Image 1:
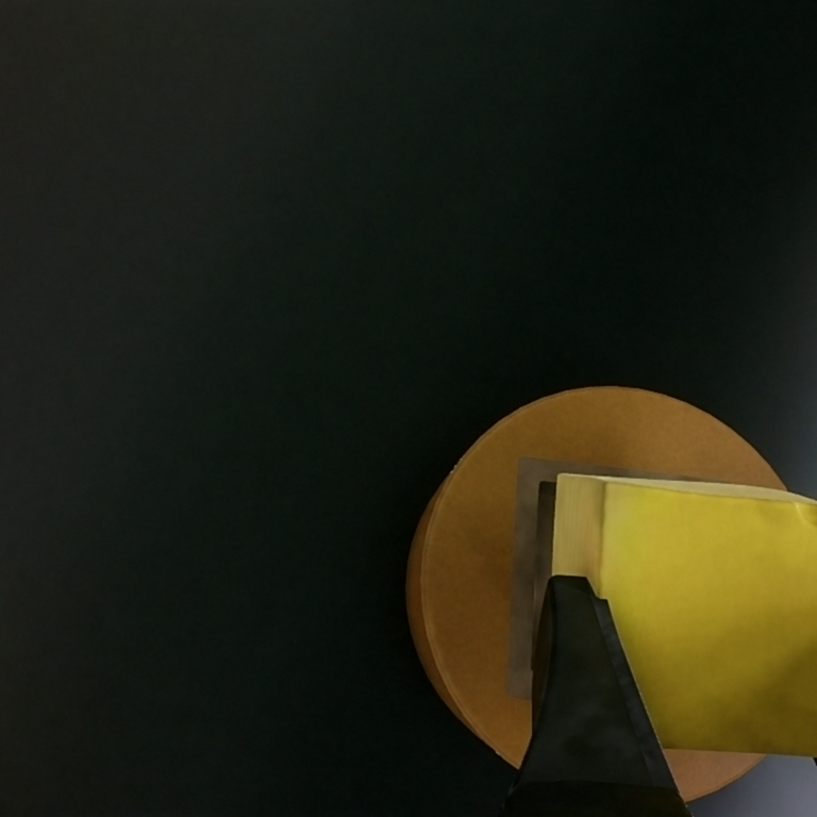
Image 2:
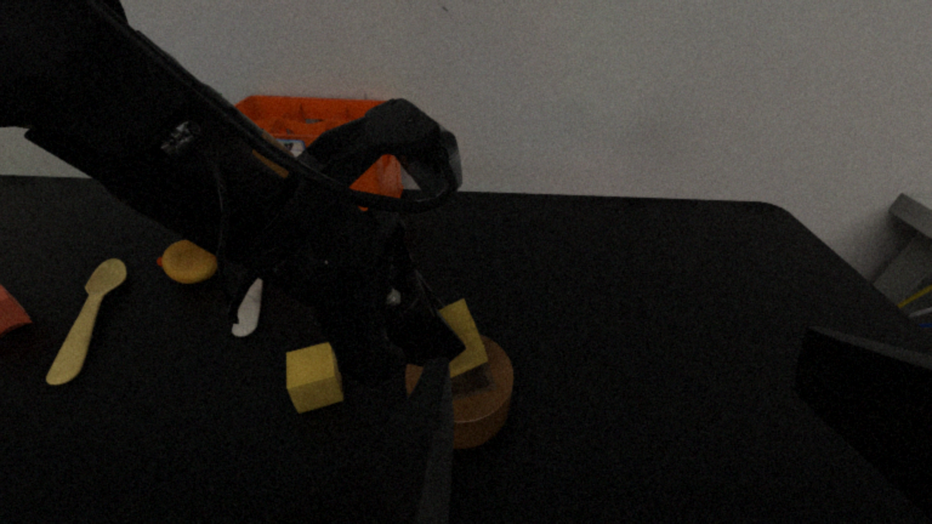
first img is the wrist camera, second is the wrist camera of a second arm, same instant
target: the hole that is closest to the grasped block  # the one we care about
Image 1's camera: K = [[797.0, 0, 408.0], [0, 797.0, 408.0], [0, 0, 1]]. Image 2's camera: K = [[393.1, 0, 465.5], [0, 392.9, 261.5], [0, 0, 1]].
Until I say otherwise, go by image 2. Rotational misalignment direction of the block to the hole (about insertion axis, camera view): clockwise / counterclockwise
counterclockwise
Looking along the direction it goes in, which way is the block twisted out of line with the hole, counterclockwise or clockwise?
It's twisted 1.8° counterclockwise out of line.
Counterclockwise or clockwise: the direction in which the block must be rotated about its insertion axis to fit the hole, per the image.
clockwise
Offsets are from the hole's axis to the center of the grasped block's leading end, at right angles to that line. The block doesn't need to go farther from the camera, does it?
No, it doesn't.
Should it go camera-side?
Yes.
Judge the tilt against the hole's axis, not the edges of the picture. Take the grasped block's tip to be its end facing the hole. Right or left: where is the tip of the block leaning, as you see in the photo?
right
